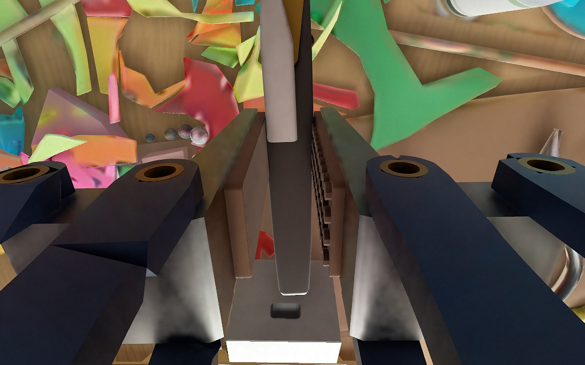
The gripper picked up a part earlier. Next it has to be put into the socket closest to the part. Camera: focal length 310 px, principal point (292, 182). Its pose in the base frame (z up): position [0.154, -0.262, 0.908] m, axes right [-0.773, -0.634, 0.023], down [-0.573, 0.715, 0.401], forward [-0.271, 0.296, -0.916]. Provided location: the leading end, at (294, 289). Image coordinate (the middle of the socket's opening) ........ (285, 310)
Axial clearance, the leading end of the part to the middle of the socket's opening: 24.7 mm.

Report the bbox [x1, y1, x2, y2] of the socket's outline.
[269, 302, 301, 318]
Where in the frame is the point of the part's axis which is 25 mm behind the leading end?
(293, 260)
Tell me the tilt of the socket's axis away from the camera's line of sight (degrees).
32
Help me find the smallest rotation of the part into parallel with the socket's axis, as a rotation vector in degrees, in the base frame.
[5, 3, -3]
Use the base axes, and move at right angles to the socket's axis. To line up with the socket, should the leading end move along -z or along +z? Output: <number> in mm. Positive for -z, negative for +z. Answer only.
3.8
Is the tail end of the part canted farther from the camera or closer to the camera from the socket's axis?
Closer
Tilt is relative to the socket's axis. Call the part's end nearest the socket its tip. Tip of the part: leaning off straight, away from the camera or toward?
Away
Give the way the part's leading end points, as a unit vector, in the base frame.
[-0.62, 0.72, -0.30]
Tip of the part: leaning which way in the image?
Right
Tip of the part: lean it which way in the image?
Left
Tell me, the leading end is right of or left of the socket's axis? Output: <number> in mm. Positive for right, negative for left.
3.9
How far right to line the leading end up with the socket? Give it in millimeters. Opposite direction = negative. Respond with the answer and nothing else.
-3.9
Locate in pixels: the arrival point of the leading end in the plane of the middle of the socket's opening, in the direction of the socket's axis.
(292, 317)
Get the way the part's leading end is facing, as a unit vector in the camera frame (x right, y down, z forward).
[0.02, 0.75, 0.66]
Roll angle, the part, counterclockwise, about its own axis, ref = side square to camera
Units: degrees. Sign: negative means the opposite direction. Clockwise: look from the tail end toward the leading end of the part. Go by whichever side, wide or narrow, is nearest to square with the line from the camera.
0
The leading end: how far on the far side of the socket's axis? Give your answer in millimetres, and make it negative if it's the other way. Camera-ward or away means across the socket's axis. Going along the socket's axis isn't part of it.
-3.7
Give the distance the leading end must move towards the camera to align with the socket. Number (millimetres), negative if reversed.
-3.7
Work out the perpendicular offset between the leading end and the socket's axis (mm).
5.4
